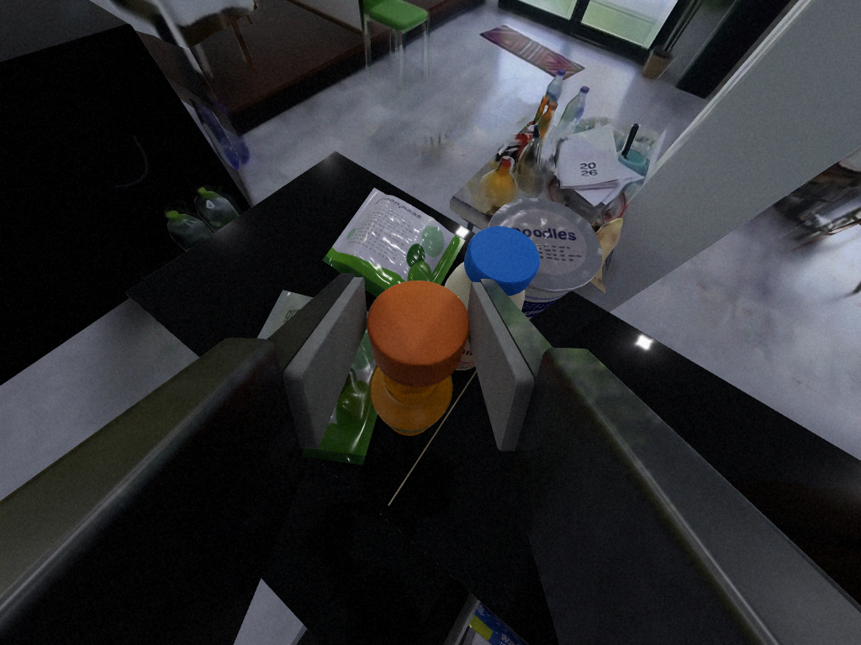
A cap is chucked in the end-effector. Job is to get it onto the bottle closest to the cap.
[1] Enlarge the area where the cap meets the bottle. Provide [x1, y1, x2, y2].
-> [330, 280, 500, 450]
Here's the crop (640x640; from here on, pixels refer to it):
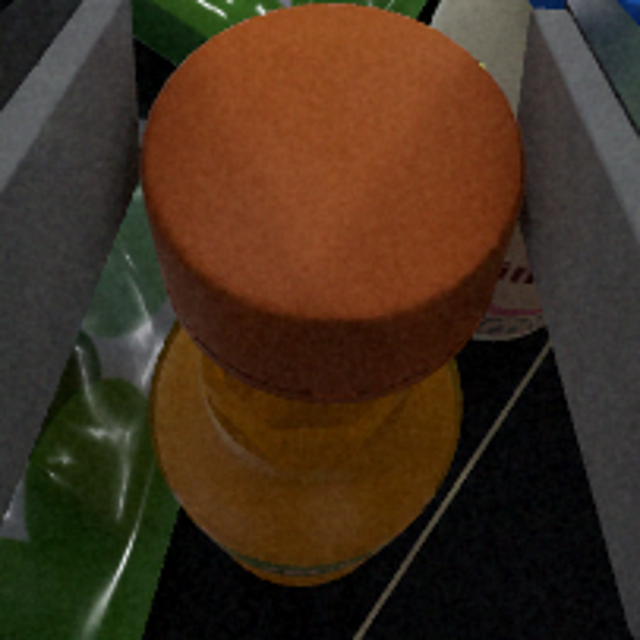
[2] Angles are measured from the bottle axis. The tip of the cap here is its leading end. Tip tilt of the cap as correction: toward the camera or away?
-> As correction, the tip should be tilted 8° away from the camera.
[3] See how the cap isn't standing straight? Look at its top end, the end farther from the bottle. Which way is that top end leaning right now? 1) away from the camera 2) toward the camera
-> 1
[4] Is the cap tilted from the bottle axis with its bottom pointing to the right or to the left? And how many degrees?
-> Right, 1°
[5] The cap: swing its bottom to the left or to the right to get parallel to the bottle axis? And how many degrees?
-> Left, 1°
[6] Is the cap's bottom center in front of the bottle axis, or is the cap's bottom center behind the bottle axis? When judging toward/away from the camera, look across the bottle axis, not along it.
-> Behind
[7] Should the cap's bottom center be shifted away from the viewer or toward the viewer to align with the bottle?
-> Toward
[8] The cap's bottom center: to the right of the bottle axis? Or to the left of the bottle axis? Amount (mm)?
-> Right, 1.5 mm
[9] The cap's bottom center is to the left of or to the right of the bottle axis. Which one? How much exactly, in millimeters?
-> Right, 1.5 mm
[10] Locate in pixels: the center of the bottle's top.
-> [310, 333]
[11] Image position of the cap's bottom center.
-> [331, 243]
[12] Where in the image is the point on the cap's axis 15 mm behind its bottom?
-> [335, 160]
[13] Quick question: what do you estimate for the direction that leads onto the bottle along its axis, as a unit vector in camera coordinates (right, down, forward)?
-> [-0.07, 0.41, 0.91]
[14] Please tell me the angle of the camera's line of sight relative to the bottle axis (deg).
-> 15°
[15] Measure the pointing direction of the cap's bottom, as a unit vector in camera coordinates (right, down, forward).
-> [-0.06, 0.53, 0.84]
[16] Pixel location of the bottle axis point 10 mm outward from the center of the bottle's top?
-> [311, 310]
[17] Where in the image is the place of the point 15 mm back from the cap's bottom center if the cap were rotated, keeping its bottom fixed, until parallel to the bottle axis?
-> [337, 182]
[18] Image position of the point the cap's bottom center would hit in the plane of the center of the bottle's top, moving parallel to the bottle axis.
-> [324, 318]
